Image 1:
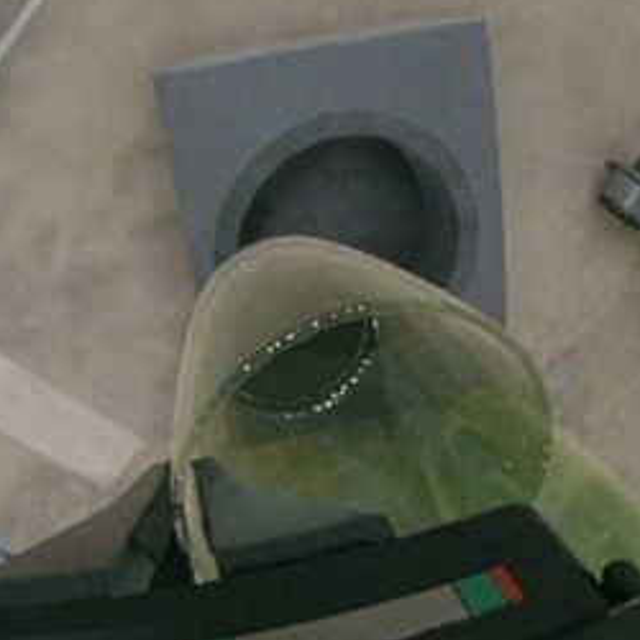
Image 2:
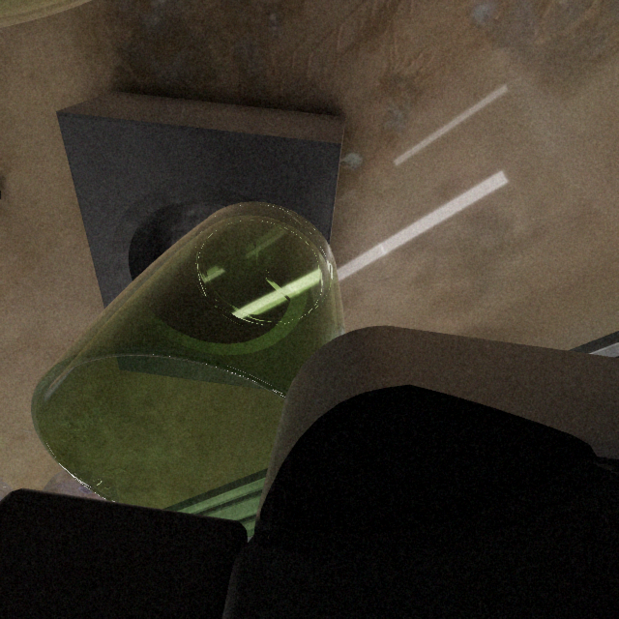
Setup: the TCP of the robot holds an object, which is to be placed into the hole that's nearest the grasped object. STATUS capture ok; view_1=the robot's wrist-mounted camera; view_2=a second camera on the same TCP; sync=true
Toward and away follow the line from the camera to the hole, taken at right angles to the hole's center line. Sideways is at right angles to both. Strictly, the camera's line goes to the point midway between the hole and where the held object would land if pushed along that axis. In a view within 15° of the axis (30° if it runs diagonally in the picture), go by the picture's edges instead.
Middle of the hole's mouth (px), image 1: [353, 250]
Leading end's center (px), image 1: [287, 329]
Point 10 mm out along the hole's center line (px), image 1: [362, 260]
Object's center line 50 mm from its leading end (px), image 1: [328, 399]
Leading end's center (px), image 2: [264, 268]
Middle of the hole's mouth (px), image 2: [210, 280]
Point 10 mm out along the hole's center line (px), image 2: [203, 292]
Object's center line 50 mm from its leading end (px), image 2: [232, 351]
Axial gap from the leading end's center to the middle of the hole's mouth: 11.7 mm
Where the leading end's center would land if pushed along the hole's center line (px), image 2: [269, 255]
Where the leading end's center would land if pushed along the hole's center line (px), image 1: [280, 314]
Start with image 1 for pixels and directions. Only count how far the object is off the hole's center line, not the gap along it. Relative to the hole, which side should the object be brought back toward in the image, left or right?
Right
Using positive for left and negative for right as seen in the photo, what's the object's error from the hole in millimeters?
+24.3 mm
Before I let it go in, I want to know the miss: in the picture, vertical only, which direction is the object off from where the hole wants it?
Down
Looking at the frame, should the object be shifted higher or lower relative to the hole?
Higher
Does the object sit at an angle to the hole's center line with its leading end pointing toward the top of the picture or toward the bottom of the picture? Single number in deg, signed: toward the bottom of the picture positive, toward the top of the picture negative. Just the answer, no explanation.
3
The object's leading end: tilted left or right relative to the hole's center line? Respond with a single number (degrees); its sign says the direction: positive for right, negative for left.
-1
